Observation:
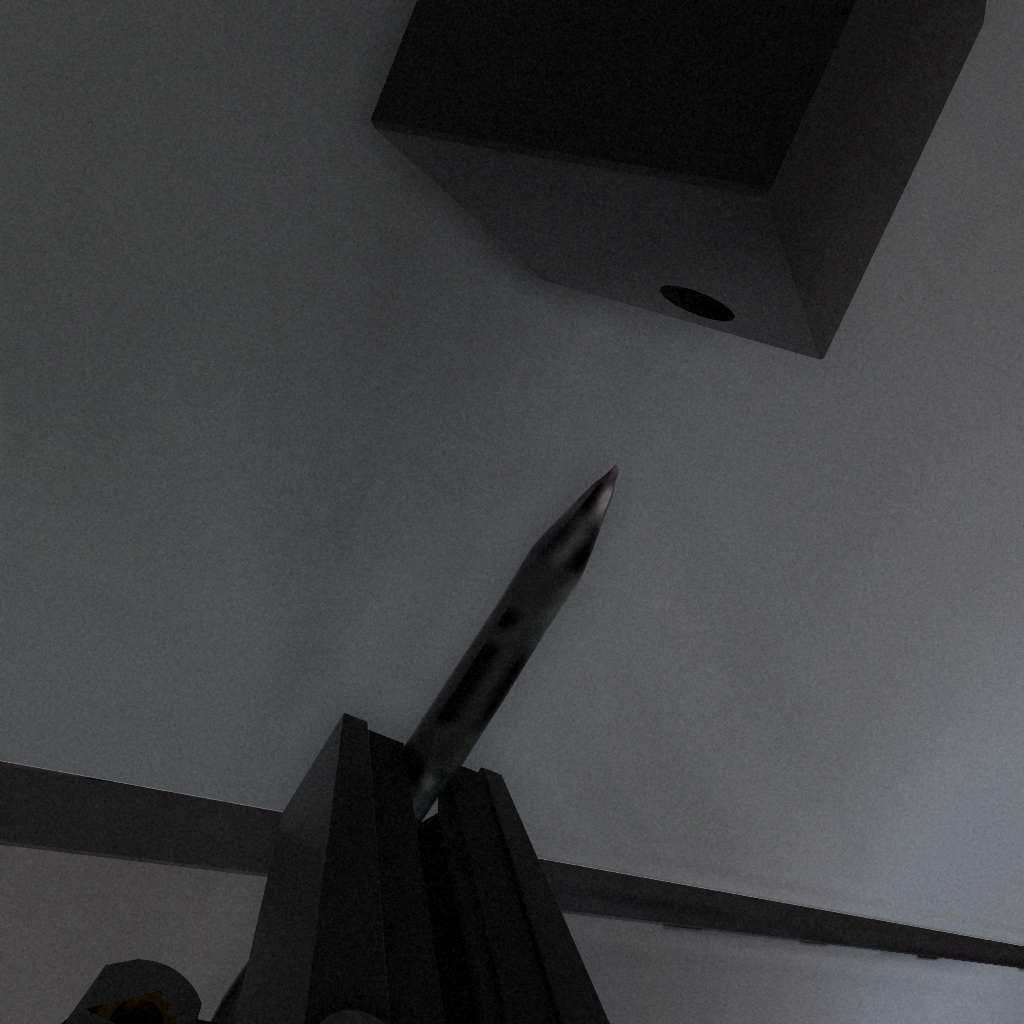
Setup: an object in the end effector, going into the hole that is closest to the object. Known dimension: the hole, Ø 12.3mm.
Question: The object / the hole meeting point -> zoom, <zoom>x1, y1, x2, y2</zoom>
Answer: <zoom>450, 260, 900, 710</zoom>
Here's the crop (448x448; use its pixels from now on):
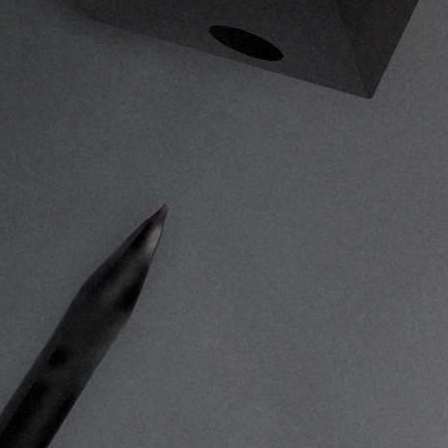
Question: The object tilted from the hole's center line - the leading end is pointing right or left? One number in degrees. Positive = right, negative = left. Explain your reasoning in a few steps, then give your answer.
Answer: Leading end at (167, 205)
30 mm back along its center line: (71, 353)
If it were straight, that would be at (94, 366)
The difference has a component of 26.4 px left
At about 5.88 px/mm, that's 26.4 / 5.88 = 4.5 mm
Its rear end leans asin(4.5 / 30) = 9° that way, so its leading end points right
So: 9
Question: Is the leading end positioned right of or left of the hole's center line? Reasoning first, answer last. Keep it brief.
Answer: Leading end at (167, 205), hole at (245, 43)
Gap along the axis ≈ 28.0 mm
Pushed straight in, it lands at (239, 46)
Its miss has a component of 4.6 px left
Scale that way ≈ 6.32 px/mm
Offset = 4.6 / 6.32 = 0.7 mm
So: Left
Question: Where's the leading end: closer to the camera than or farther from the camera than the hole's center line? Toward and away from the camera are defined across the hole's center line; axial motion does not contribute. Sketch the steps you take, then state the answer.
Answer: Leading end at (167, 205), hole at (245, 43)
Gap along the axis ≈ 28.0 mm
Pushed straight in, it lands at (239, 46)
Its miss has a component of 5.2 px farther from the camera
Scale that way ≈ 1.72 px/mm
Offset = 5.2 / 1.72 = 3.0 mm
So: Farther
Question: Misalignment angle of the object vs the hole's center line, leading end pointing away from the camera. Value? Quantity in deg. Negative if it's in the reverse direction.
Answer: 0
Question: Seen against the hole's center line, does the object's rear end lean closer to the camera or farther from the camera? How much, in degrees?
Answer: 0°
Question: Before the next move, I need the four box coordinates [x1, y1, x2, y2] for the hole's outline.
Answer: [208, 25, 283, 61]
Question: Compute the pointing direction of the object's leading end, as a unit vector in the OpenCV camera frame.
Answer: [0.53, -0.84, -0.12]
